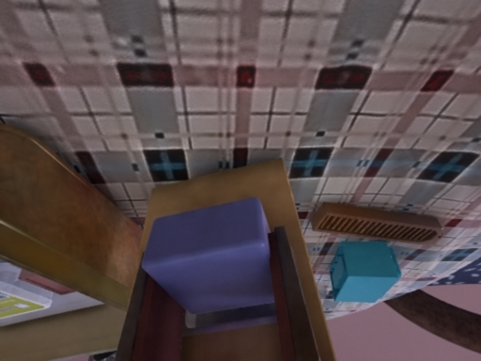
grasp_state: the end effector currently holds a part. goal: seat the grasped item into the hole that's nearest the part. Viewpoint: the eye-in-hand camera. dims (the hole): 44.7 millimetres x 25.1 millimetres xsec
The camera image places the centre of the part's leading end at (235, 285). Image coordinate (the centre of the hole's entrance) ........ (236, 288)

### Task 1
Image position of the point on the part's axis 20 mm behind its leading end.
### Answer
(220, 260)

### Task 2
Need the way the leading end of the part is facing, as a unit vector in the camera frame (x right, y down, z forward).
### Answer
[0.26, 0.71, 0.65]

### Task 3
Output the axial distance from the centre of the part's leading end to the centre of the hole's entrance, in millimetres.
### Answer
2.3

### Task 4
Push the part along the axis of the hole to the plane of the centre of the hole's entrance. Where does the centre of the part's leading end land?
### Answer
(237, 287)

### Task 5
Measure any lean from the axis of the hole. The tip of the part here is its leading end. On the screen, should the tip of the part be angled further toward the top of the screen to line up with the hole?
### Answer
Yes

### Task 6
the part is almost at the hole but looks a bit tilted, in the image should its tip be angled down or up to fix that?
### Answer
its tip should be angled up.

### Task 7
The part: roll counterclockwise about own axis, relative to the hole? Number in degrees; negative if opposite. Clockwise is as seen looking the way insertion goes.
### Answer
-1
